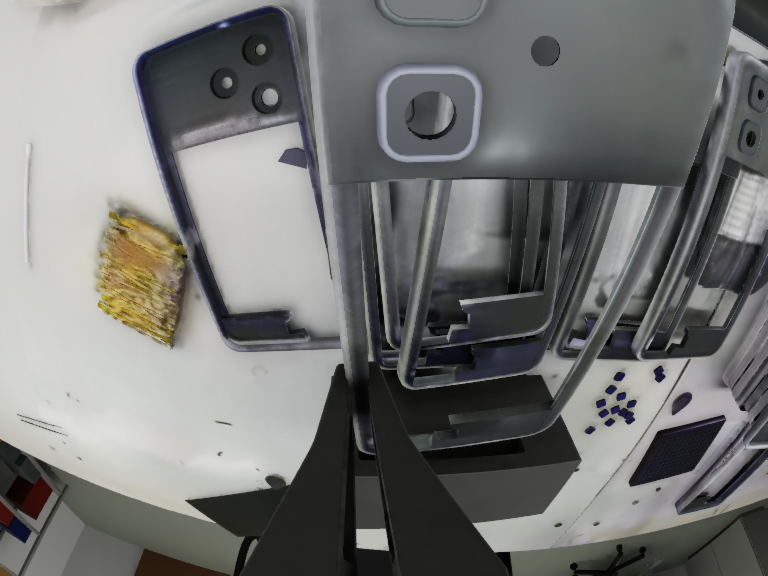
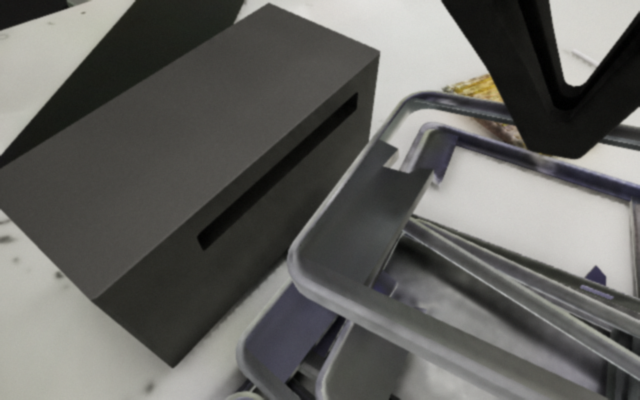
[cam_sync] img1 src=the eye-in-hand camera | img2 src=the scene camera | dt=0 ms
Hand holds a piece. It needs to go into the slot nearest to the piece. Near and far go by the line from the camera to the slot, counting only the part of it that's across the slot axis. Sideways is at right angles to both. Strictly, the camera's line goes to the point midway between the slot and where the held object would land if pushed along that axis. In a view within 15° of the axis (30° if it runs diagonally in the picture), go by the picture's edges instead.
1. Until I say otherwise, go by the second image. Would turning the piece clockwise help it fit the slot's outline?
Yes.

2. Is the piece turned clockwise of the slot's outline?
No.

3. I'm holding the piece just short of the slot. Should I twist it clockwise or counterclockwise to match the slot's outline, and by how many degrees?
Clockwise, 2 degrees.

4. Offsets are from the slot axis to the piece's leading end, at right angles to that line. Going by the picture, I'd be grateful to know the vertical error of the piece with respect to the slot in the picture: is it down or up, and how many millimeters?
Up, 8.5 mm

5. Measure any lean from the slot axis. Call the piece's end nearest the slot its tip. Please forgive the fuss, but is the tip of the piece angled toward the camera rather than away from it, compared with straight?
No

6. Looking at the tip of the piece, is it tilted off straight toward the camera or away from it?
Away

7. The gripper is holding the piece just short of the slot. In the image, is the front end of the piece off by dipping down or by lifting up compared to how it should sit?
down

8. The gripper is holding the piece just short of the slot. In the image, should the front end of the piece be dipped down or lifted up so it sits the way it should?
up

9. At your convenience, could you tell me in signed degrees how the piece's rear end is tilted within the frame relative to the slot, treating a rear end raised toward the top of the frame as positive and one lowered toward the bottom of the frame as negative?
+11°

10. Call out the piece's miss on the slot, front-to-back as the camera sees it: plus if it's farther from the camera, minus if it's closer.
-9.4 mm

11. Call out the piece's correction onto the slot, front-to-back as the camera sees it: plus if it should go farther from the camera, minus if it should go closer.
+9.4 mm

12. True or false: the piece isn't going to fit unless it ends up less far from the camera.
False
